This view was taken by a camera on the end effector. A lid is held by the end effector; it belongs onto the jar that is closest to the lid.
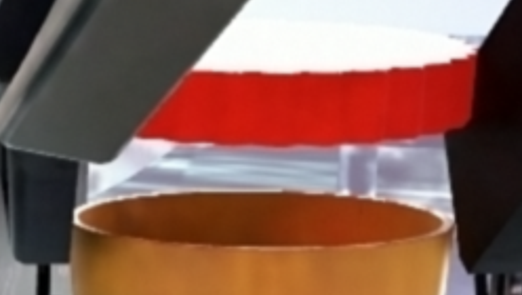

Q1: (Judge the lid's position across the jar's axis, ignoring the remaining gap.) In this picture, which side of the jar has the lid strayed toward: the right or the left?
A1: It has strayed toward the left.
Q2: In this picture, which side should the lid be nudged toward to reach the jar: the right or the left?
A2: It should be nudged toward the right.
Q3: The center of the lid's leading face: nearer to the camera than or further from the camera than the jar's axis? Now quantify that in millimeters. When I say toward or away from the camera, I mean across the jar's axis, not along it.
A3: further, 3.6 mm
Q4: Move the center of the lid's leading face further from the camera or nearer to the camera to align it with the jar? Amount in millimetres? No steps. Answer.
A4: nearer, 3.6 mm
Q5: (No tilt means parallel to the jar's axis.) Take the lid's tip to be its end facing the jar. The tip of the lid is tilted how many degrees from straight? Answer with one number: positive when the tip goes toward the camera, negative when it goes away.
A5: -5°
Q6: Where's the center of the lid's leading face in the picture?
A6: (254, 107)
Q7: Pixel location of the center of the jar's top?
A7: (256, 214)
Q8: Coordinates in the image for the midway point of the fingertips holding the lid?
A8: (251, 199)
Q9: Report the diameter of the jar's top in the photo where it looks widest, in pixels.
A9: 390 px
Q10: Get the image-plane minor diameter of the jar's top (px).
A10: 60 px
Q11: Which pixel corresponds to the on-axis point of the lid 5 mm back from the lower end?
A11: (256, 65)
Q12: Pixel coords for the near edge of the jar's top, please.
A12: (255, 248)
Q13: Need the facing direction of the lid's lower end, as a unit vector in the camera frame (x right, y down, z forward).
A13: [0.01, 0.95, 0.31]
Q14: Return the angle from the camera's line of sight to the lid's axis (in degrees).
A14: 81°
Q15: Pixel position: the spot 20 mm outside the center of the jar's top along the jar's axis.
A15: (263, 42)
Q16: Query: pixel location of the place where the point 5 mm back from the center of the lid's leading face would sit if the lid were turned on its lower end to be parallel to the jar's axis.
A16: (256, 65)
